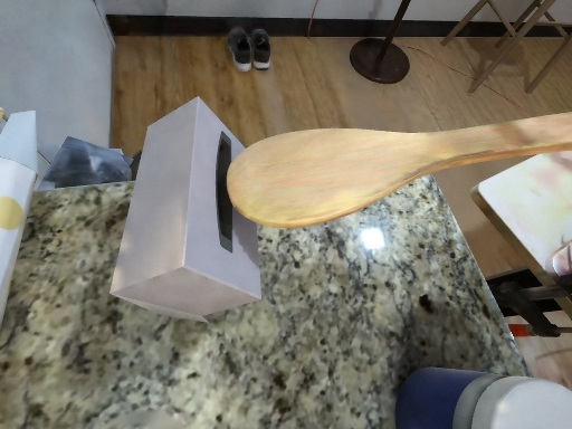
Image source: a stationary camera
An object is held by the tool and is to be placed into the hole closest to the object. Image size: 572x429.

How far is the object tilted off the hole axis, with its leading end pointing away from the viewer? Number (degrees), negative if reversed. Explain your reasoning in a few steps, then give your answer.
If it were straight, the object would be seen about 62° from end-on
It's seen about 79° from end-on
Its back end leans 79 - 62 = 17° away from the viewer, so its leading end points toward the viewer
Final answer: -17
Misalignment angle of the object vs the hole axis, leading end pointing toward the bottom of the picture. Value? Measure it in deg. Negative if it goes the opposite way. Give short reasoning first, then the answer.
Leading end at (226, 183)
50 mm back along its center line: (322, 170)
If it were straight, that would be at (315, 142)
The difference has a component of 29.3 px toward the bottom of the picture
At about 2.06 px/mm, that's 29.3 / 2.06 = 14.2 mm
Its back end leans asin(14.2 / 50) = 16° that way, so its leading end points toward the top of the picture
Final answer: -16
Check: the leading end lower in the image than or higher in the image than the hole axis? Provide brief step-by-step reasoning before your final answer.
Leading end at (226, 183), hole at (224, 182)
Gap along the axis ≈ 2.1 mm
Pushed straight in, it lands at (223, 184)
Its miss has a component of 2.0 px toward the bottom of the picture
Scale that way ≈ 1.95 px/mm
Offset = 2.0 / 1.95 = 1.0 mm
Final answer: lower
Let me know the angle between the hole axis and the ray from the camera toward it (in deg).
62
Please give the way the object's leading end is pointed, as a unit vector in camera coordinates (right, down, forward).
[-0.99, 0.14, 0.00]
